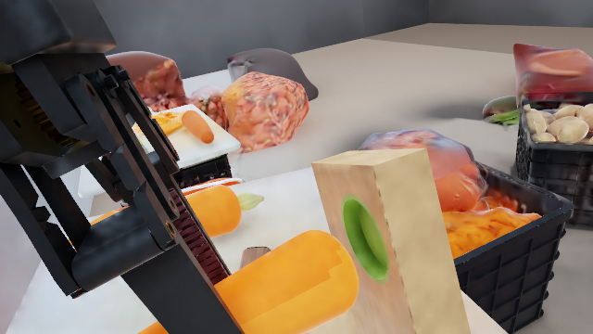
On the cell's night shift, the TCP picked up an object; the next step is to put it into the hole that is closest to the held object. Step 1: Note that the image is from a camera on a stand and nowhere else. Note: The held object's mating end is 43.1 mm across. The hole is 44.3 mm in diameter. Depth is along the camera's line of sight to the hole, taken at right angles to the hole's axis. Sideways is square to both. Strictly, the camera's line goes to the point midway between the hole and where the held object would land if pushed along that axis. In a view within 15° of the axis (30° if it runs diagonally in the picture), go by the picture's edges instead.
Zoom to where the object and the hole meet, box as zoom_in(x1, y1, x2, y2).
zoom_in(180, 44, 470, 334)
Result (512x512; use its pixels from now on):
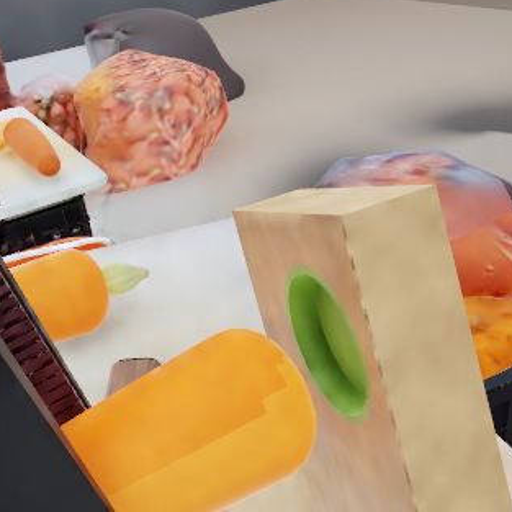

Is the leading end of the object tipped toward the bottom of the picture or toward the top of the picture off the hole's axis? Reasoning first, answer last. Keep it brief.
Leading end at (297, 378)
50 mm back along its center line: (147, 458)
If it were straight, that would be at (141, 441)
The difference has a component of 18.9 px toward the bottom of the picture
At about 3.66 px/mm, that's 18.9 / 3.66 = 5.2 mm
Its tail end leans asin(5.2 / 50) = 6° that way, so its leading end points toward the top of the picture
=> up

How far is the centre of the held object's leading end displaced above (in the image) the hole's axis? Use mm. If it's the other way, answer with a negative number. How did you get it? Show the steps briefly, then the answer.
Leading end at (297, 378), hole at (323, 343)
Gap along the axis ≈ 10.1 mm
Pushed straight in, it lands at (326, 367)
Its miss has a component of 22.8 px toward the bottom of the picture
Scale that way ≈ 3.4 px/mm
Offset = 22.8 / 3.4 = 6.7 mm
=> -6.7

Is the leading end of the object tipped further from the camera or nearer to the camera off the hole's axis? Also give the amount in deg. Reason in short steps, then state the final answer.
If it were straight, the object would be seen about 72° from end-on
It's seen about 78° from end-on
Its tail end leans 78 - 72 = 6° further from the camera, so its leading end points nearer to the camera
=> nearer, 6°

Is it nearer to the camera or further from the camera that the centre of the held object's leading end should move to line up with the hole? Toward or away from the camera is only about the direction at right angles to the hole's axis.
nearer
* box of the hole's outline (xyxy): [288, 273, 366, 415]
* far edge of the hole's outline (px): (301, 353)
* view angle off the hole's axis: 69°
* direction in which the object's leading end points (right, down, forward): [0.89, -0.41, 0.19]
